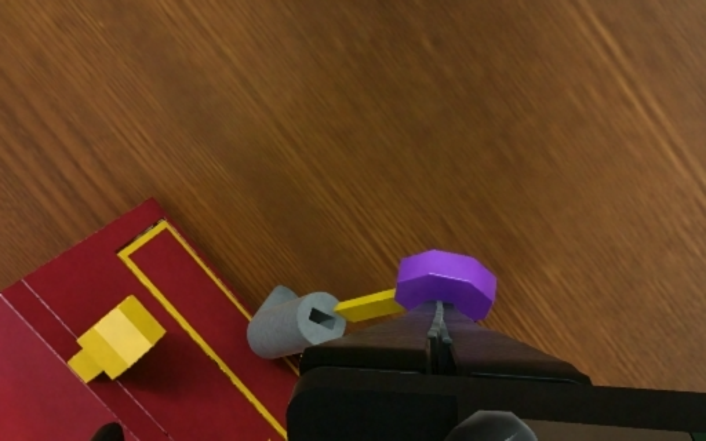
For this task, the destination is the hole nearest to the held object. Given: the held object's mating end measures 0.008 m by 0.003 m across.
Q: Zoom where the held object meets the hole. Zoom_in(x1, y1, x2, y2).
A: zoom_in(260, 230, 410, 380)
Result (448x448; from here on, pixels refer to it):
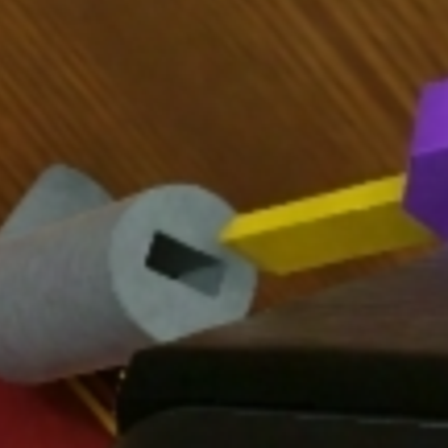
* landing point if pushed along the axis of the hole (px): (229, 253)
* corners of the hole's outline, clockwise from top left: (155, 229), (227, 263), (217, 299), (143, 266)
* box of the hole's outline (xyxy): [143, 229, 227, 299]

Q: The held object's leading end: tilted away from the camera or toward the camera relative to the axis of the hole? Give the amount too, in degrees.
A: 14° toward

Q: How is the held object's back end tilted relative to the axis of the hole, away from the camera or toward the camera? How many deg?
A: 14° away
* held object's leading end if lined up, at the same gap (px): (195, 262)
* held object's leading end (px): (239, 250)

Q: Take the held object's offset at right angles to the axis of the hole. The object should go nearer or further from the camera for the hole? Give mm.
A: Nearer, 5 mm.

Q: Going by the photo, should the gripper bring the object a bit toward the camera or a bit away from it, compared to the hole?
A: A bit toward the camera, 5 mm.
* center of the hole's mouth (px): (186, 264)
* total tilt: 14°
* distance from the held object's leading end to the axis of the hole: 5 mm
